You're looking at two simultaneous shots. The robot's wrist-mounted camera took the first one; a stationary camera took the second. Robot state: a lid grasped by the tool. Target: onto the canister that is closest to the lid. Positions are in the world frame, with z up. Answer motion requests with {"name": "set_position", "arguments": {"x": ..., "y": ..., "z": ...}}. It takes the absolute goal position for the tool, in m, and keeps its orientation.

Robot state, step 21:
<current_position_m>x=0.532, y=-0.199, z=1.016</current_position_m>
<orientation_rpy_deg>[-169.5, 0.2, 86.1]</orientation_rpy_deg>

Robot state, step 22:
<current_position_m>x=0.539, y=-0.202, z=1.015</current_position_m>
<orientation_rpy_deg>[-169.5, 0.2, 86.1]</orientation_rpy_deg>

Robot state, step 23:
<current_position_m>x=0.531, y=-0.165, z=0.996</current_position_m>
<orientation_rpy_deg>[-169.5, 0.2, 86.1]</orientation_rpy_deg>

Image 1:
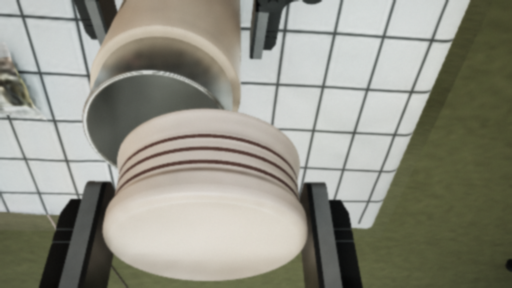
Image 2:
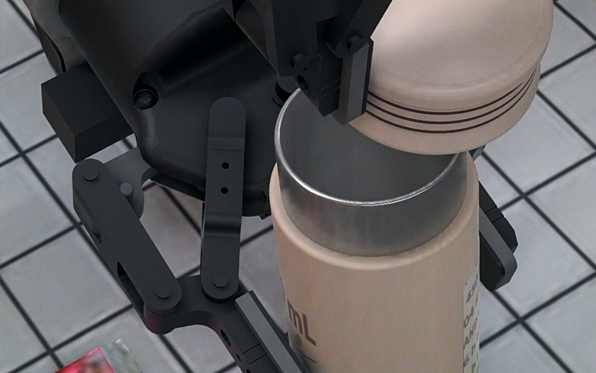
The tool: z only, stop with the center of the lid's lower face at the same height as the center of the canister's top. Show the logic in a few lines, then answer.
Now at x=0.531, y=-0.165, z=0.996
Move by x=0.000, y=0.000, z=-0.017
x: 0.531 + 0.000 = 0.531
y: -0.165 + 0.000 = -0.165
z: 0.996 - 0.017 = 0.979
Final answer: {"name": "set_position", "arguments": {"x": 0.531, "y": -0.165, "z": 0.979}}
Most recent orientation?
[-169.5, 0.2, 86.1]
